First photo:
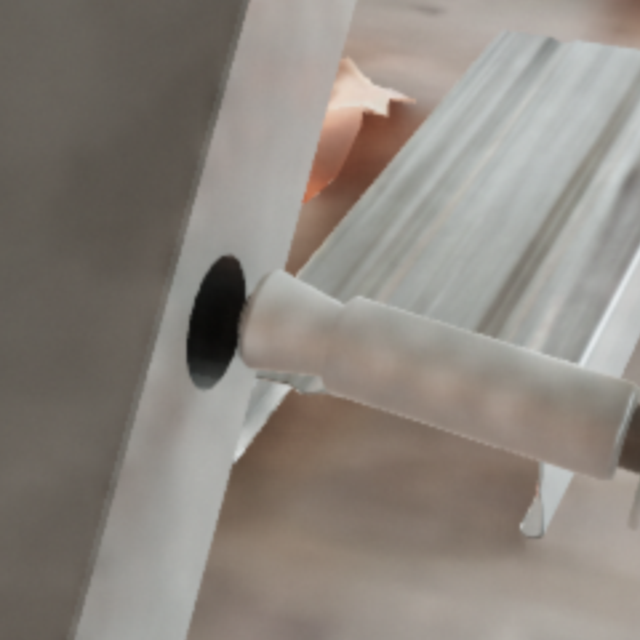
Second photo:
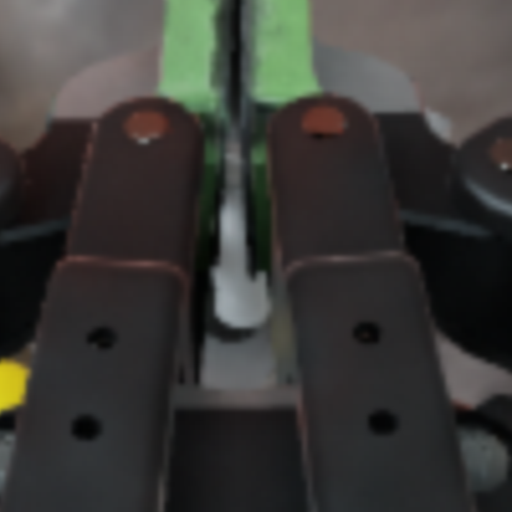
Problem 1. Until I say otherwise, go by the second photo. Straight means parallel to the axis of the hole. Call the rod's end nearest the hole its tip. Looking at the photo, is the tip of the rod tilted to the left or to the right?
To the right.
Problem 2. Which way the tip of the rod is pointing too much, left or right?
It points too much to the right.
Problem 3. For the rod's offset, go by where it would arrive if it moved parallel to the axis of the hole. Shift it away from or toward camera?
Away
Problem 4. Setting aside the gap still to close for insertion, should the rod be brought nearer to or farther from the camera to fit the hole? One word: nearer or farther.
farther
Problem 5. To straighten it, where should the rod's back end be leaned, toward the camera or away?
It should be leaned toward the camera.
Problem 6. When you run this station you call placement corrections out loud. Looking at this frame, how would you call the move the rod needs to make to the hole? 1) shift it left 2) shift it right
1
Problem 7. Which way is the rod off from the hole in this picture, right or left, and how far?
Right, 2.1 mm
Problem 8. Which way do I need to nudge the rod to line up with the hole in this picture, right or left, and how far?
Left, 2.1 mm
